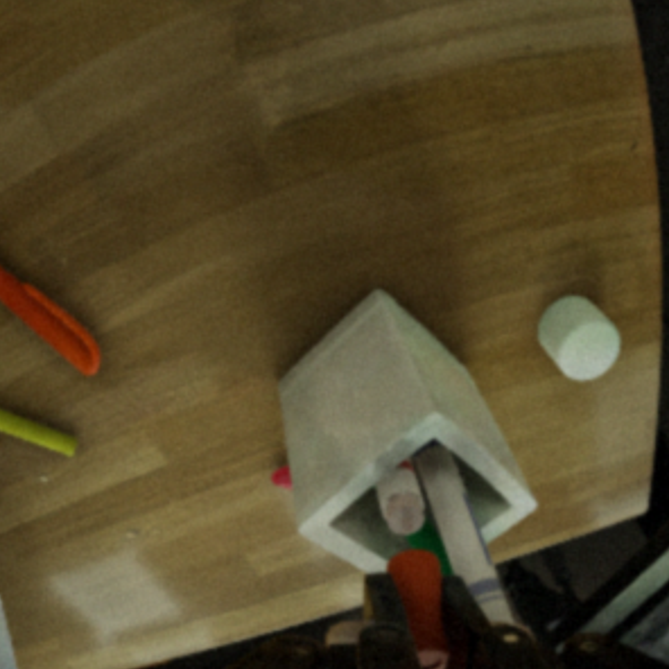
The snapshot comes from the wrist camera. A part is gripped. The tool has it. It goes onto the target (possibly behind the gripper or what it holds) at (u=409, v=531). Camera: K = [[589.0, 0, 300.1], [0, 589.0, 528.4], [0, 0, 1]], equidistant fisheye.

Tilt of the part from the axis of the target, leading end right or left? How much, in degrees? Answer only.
Right, 6°

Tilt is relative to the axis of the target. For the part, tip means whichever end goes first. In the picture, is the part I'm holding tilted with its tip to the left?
No
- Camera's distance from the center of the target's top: 18.7 cm
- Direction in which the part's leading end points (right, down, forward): [0.02, -0.73, 0.68]
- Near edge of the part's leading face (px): (408, 549)
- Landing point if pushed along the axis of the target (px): (402, 528)
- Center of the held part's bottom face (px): (412, 566)
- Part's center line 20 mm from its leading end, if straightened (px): (427, 621)
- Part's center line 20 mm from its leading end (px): (420, 622)

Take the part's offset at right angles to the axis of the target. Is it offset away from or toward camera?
Toward

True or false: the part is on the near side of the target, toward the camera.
True
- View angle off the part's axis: 51°
